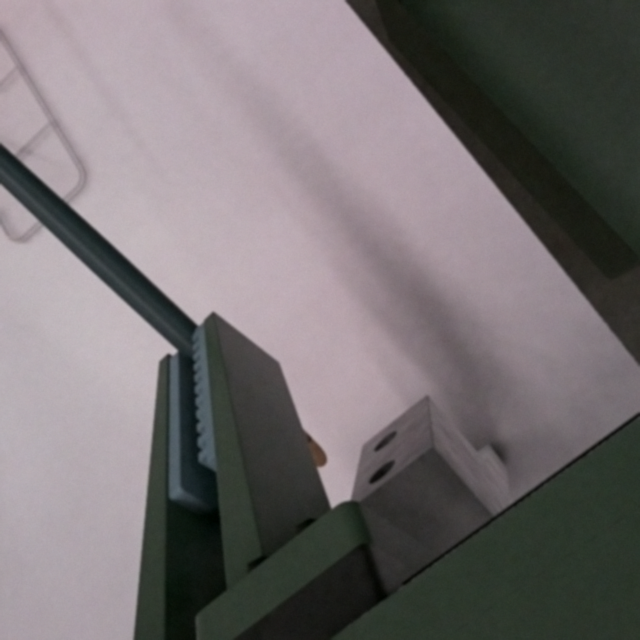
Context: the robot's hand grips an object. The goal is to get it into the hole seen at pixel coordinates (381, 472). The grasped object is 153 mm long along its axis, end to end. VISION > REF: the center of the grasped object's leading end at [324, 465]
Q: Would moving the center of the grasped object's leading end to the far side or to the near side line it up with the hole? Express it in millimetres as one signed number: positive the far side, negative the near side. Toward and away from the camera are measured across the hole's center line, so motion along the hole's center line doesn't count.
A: 1.2

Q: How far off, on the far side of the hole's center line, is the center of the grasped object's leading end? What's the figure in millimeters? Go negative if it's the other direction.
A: -1.2

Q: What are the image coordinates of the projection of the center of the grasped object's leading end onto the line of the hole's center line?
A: [352, 438]

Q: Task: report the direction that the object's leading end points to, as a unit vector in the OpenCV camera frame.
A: [0.67, 0.69, 0.26]

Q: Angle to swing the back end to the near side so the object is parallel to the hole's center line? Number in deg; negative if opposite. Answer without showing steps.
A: -14

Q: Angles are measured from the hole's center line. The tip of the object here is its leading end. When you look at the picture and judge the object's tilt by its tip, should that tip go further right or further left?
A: The tip should go further left.

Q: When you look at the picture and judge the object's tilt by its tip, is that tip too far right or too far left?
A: The tip is too far right.

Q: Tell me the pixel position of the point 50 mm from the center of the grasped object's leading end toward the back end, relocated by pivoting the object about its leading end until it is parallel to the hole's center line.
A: [203, 325]

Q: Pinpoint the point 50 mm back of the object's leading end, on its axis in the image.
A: [189, 339]
